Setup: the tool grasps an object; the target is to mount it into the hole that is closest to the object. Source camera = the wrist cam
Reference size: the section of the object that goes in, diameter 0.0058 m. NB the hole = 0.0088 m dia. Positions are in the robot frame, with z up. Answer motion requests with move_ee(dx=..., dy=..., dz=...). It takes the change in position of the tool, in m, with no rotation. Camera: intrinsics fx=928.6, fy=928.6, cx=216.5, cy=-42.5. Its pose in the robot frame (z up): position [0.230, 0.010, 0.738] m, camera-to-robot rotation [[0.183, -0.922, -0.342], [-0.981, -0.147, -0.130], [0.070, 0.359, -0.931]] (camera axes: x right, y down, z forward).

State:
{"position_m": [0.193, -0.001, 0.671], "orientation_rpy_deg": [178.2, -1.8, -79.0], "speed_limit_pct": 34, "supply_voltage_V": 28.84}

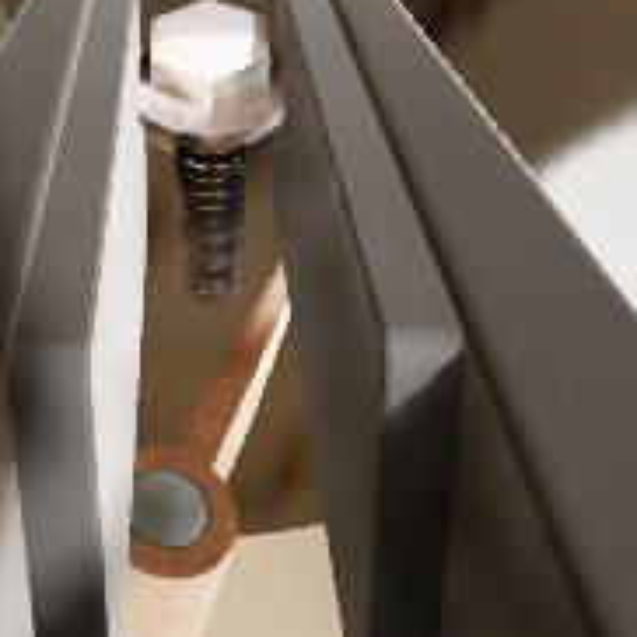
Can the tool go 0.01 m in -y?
move_ee(dx=0.000, dy=-0.010, dz=0.000)
